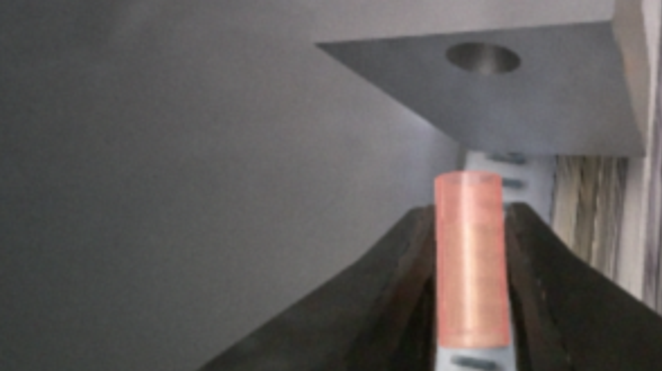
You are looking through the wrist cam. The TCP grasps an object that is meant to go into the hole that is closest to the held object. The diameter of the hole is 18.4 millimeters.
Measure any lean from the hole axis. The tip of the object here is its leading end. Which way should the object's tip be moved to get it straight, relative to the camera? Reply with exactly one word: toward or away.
toward
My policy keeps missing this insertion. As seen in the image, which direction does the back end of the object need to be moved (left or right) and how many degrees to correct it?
Left, 9 degrees
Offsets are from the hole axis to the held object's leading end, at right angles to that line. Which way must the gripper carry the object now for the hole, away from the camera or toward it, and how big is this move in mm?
Away from the camera, 2.2 mm.
